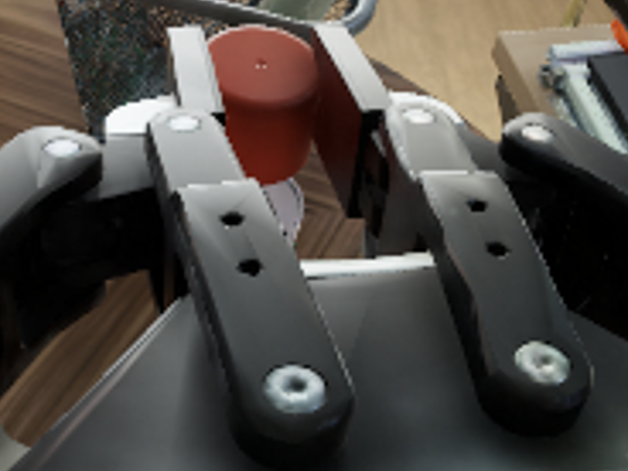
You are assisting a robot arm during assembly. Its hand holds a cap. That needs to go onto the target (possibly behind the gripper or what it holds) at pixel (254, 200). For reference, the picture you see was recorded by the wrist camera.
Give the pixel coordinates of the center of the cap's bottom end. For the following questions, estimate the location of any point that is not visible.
(248,140)
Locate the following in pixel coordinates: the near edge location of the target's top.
(245,242)
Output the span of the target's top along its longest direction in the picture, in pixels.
101
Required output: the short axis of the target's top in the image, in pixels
81
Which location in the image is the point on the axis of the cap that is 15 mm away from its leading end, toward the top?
(257,88)
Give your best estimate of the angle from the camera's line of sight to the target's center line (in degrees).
37
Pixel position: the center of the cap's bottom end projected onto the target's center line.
(268,145)
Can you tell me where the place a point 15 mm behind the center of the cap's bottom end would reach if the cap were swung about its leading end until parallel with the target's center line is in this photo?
(258,92)
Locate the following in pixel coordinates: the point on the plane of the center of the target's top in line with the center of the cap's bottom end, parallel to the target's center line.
(237,196)
